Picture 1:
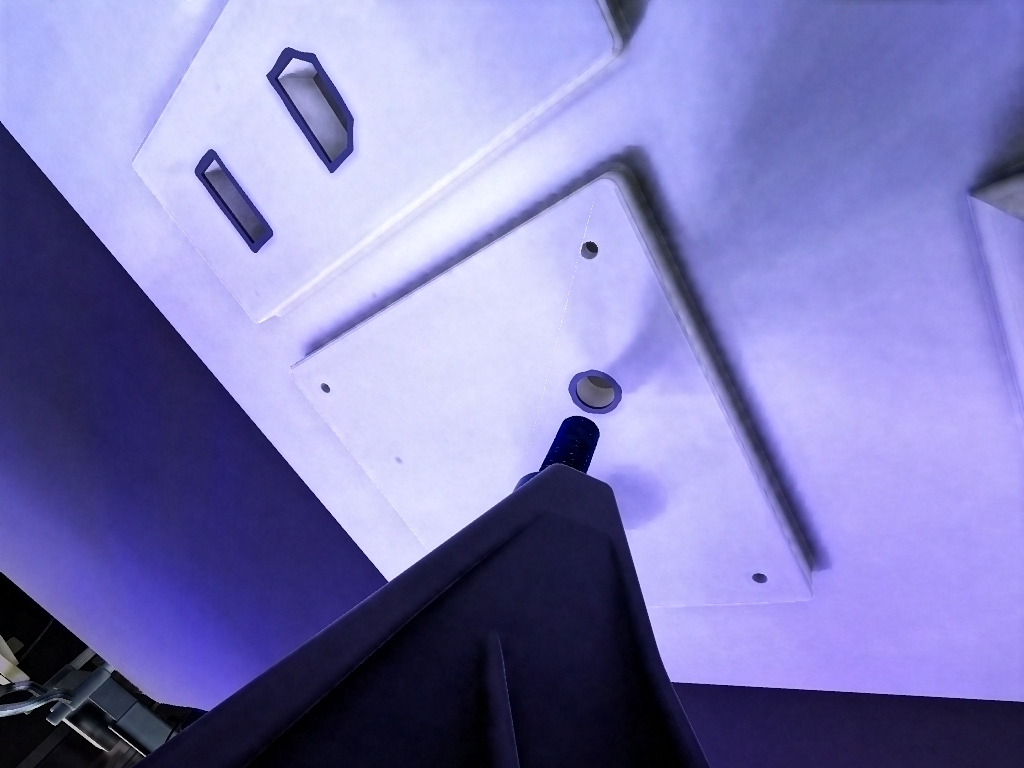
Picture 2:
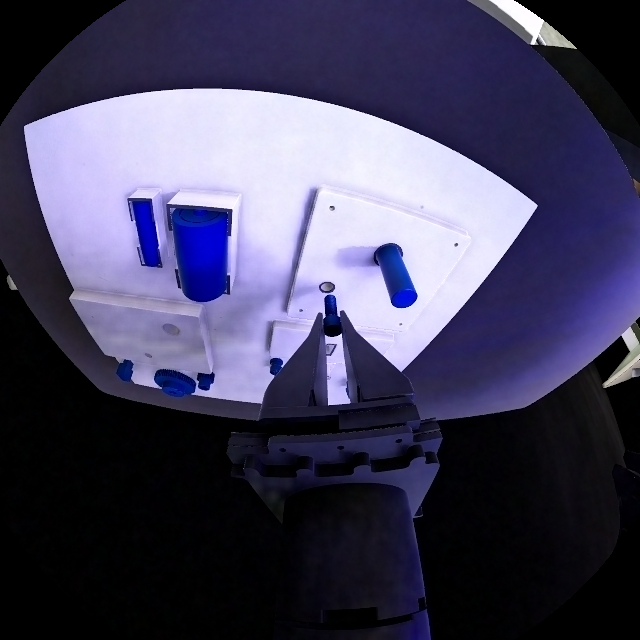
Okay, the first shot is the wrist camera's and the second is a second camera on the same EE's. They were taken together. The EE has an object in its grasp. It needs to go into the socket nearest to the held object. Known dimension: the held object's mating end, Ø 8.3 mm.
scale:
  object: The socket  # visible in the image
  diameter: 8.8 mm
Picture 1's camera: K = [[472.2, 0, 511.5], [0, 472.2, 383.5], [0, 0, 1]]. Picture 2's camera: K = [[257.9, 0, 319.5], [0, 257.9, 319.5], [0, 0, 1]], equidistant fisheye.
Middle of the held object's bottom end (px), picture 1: [580, 430]
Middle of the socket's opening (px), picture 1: [594, 392]
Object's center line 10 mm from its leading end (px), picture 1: [566, 461]
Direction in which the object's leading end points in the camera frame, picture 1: [0.37, -0.52, 0.77]
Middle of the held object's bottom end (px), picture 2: [330, 298]
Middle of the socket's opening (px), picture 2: [327, 287]
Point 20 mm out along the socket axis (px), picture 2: [328, 308]
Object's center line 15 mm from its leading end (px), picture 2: [331, 314]
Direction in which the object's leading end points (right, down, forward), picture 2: [-0.05, -0.77, 0.64]
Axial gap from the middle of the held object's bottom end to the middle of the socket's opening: 12.3 mm
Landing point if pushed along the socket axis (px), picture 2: [328, 286]
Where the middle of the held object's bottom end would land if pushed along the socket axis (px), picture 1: [594, 399]
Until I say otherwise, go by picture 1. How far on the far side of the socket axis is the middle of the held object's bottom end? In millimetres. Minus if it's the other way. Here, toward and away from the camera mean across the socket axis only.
1.7
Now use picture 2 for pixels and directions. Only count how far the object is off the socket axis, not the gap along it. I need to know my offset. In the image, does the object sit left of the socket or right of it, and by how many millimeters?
Right of it, 1.3 mm
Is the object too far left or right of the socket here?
right
